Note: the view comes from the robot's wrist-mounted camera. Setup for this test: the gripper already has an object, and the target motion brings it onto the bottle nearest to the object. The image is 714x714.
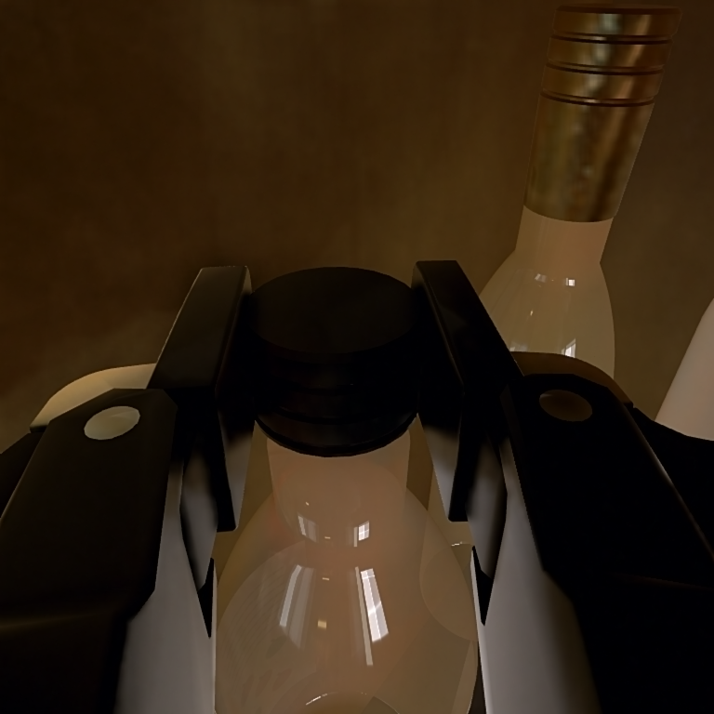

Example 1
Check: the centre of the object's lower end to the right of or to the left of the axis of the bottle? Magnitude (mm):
0.4 mm left
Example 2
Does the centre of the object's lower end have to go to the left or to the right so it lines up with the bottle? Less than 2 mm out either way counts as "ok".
ok
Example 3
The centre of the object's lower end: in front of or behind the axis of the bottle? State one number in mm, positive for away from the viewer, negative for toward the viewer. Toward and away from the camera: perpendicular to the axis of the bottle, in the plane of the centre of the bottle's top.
+4.8
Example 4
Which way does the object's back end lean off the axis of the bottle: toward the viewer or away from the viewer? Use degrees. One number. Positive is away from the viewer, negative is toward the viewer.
+2
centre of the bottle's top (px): (338, 436)
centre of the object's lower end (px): (335, 397)
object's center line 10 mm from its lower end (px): (334, 351)
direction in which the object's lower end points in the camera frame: [0.00, 0.82, 0.57]
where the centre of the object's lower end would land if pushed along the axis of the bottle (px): (336, 418)
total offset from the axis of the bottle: 4.8 mm
